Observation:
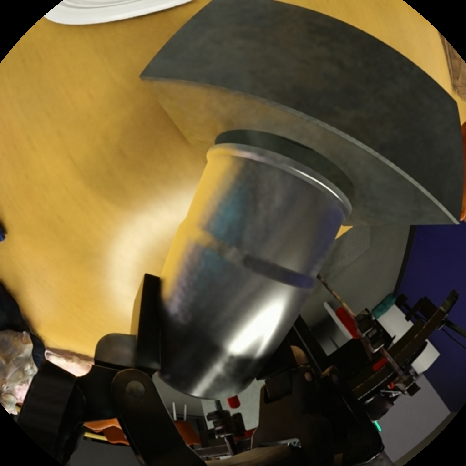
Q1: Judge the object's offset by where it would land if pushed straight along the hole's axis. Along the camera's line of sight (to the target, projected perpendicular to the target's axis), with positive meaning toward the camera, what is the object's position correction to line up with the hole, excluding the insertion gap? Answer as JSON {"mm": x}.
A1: {"mm": -2.8}
